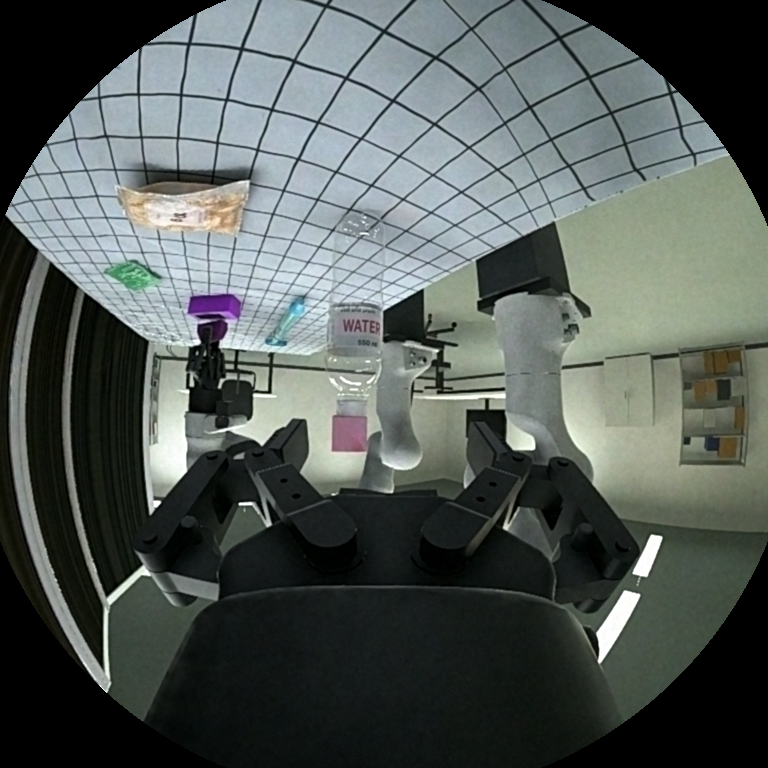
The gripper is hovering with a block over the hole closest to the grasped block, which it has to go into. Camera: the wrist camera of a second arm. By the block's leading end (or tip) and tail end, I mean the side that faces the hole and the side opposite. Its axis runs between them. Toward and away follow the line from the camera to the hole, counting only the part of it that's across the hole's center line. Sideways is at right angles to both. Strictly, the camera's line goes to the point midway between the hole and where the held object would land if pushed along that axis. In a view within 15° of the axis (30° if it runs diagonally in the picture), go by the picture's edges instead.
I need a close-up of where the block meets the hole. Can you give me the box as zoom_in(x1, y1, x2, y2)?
zoom_in(160, 280, 260, 380)
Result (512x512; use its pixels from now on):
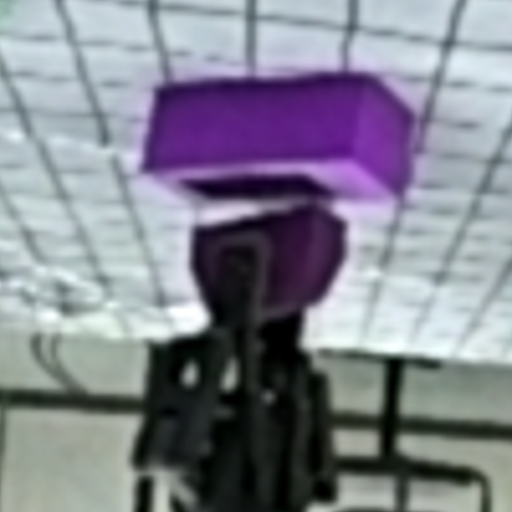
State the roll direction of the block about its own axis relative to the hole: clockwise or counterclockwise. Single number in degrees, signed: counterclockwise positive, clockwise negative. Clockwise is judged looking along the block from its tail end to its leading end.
1
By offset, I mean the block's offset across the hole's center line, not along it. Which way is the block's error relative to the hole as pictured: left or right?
Right
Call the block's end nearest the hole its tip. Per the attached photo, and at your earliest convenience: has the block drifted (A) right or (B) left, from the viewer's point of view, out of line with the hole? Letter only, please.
A
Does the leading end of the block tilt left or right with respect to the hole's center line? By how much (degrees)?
Left, 6 degrees
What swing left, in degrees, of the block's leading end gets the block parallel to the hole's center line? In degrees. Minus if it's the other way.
-6
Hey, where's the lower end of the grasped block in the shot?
(268, 223)
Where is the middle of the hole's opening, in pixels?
(255, 186)
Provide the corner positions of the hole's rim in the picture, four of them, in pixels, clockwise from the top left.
(173, 179), (304, 171), (338, 195), (211, 201)
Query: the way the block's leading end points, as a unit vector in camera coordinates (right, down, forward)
[-0.11, -0.99, 0.07]
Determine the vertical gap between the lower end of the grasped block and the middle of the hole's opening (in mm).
14.3 mm
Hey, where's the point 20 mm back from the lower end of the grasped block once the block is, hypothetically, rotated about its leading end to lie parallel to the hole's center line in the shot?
(262, 271)
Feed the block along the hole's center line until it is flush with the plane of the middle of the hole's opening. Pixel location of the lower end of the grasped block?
(273, 190)
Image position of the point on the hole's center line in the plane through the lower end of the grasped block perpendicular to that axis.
(250, 220)
